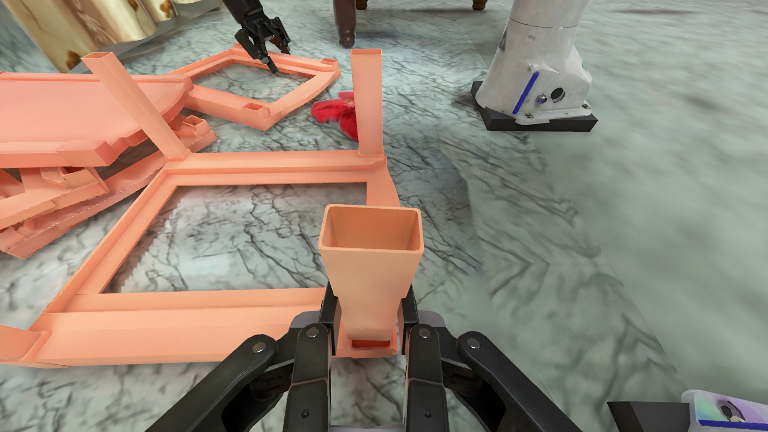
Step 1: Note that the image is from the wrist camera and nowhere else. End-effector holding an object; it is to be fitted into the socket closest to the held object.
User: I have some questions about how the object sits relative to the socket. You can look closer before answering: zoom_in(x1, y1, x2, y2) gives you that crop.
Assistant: zoom_in(300, 250, 410, 360)
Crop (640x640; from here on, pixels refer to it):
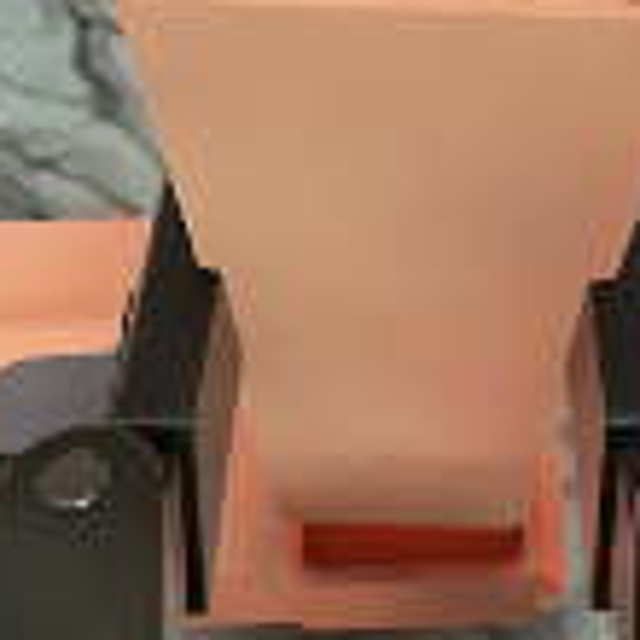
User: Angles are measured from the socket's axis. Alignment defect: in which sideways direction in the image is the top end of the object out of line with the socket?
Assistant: Right
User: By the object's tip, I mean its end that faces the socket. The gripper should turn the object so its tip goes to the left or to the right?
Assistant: So the tip goes to the right.
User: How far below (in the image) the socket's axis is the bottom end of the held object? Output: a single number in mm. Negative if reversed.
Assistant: -4.9
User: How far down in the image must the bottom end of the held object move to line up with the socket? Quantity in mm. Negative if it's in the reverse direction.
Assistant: 4.9
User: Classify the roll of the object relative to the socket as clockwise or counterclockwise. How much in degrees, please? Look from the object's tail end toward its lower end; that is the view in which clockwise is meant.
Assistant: 3° clockwise
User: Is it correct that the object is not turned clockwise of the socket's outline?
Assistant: No
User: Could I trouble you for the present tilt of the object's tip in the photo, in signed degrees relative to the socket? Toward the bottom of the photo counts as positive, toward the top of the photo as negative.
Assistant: -2°
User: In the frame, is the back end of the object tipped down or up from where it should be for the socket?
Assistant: down
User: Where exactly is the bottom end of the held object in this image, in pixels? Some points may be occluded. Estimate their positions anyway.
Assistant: (404, 452)
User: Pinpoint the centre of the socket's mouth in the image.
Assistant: (406, 493)
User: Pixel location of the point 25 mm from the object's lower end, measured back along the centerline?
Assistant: (405, 410)
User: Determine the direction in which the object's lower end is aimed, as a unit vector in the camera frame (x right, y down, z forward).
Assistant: [-0.05, 0.60, 0.80]
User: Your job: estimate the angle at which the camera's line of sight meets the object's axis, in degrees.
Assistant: 12
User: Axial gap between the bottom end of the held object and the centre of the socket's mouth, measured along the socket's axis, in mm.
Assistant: Unclear from nearly end-on: about 0 to 14 mm. A look from the side would help.
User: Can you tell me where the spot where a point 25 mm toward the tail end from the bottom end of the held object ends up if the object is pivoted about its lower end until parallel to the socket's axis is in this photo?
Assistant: (395, 404)
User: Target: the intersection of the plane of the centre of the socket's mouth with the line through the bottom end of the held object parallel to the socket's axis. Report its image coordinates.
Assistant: (405, 458)
